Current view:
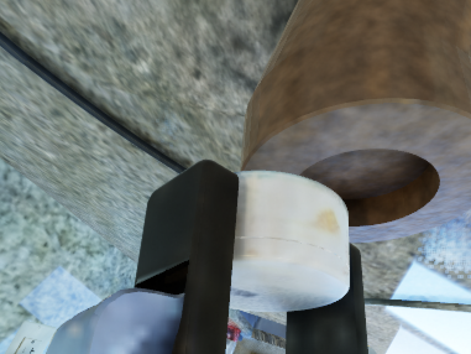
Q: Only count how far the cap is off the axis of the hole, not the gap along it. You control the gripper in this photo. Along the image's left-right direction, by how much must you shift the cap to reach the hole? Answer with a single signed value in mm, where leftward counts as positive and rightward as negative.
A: -26.5 mm
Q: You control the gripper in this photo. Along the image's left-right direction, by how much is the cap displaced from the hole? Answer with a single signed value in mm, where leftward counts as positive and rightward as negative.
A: +26.5 mm
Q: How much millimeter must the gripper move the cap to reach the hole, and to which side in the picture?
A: 26.5 mm to the right
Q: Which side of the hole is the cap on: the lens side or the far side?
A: the lens side
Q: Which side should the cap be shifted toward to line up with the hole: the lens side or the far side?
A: the far side
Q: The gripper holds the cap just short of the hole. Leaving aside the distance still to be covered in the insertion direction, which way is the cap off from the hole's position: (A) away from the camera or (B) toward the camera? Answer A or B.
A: B
